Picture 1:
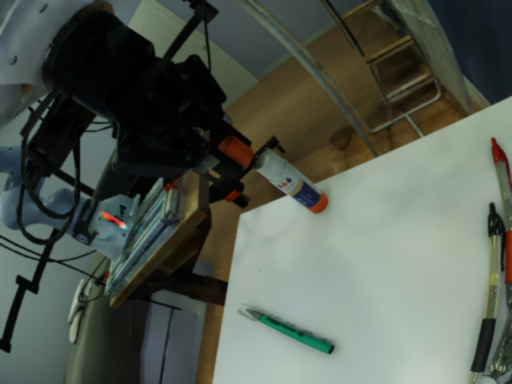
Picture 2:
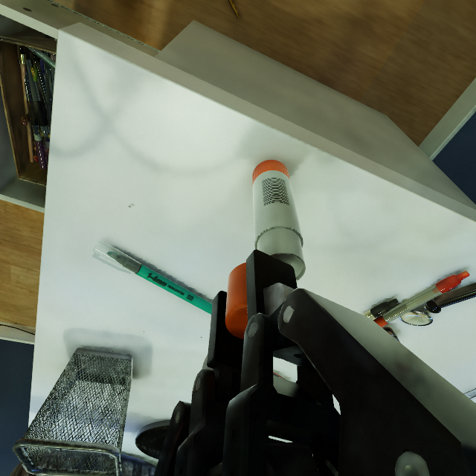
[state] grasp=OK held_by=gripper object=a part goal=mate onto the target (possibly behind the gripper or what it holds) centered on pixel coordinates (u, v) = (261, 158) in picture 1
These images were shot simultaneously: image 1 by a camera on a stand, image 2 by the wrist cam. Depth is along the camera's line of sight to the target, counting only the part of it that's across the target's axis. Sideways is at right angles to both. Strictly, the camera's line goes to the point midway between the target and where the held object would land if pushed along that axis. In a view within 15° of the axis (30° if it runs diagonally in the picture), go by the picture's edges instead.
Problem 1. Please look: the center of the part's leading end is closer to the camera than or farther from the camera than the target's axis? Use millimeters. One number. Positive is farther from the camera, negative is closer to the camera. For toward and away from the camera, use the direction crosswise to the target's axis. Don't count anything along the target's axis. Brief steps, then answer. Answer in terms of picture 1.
Picture 1: leading end at (243, 161), target at (261, 158)
Picture 2: leading end at (256, 281), target at (281, 269)
Let g be the gap along the axis, d the offset away from picture 1's camera, and s the offset downward in picture 1
s ≈ 12.1 mm
In picture 1 it looks 11.9 mm out along the axis: 0.88 g + 0.48 d - 0.02 s = 11.9
In picture 2 it looks 4.2 mm out along the axis: 0.72 g - 0.69 d + 0.1 s = 4.2
Solving: g = 10.3 mm, d = 6.4 mm
=> 6.4
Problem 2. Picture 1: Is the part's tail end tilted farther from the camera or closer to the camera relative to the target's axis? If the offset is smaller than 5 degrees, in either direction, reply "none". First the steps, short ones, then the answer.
If it were straight, the part would be seen about 65° from end-on
It's seen about 67° from end-on
Its tail end leans 67 - 65 = 2° farther from the camera, so its leading end points closer to the camera
=> none
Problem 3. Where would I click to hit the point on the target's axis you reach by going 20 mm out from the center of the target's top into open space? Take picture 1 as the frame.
(246, 146)
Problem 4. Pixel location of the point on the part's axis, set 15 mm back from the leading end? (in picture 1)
(231, 152)
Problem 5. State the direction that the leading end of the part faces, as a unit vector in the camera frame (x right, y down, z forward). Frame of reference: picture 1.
[0.73, 0.47, 0.50]
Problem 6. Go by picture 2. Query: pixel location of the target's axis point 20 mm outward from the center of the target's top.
(285, 300)
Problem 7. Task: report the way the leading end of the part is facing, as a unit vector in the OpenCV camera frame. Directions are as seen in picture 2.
[0.03, -0.61, 0.79]
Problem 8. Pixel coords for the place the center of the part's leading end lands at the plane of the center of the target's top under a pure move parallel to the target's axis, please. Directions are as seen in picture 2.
(255, 266)
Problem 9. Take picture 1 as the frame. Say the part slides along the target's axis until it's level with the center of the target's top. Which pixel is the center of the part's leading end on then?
(251, 166)
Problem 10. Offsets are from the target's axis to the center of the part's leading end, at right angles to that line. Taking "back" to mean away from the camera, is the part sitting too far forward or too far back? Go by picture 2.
too far forward
